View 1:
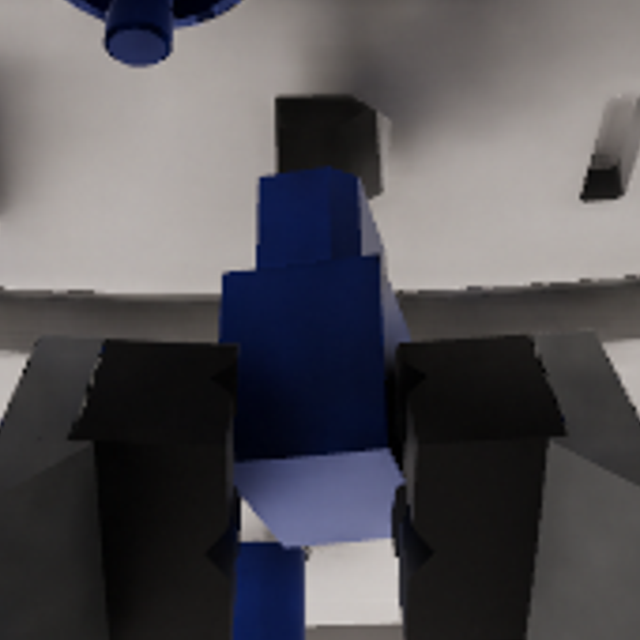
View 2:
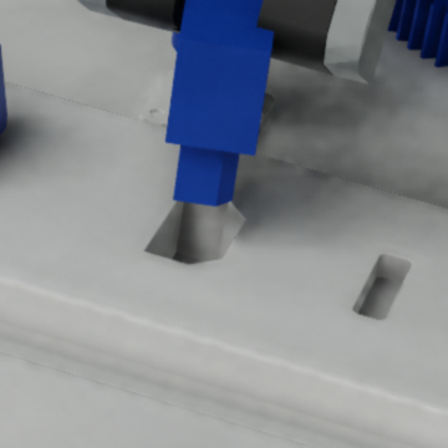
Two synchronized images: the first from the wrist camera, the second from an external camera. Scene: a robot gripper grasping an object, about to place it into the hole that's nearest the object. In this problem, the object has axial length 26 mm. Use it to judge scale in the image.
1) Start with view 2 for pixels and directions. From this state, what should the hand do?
Shift the object 1.5 mm towards the camera. Then slide it straight in.
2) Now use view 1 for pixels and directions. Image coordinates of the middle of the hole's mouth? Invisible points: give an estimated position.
(327, 158)
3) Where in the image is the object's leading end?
(327, 221)
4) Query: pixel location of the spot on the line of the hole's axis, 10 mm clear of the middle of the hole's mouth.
(330, 249)
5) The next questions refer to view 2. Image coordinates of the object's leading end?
(206, 172)
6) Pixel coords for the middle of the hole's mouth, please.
(197, 226)
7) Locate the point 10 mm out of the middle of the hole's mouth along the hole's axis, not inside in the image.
(207, 165)
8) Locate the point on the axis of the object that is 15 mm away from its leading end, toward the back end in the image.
(220, 79)
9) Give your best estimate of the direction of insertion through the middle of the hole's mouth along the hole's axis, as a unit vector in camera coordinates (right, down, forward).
[-0.14, 0.80, 0.58]
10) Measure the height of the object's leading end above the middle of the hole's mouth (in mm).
8.0
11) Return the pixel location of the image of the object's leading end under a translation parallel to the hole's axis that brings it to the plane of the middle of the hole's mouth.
(198, 221)
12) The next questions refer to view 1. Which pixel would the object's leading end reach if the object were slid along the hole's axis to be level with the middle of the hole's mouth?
(324, 148)
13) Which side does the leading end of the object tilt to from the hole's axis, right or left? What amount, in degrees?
0.7° right
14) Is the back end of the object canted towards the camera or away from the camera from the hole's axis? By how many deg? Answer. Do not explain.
1.2° away
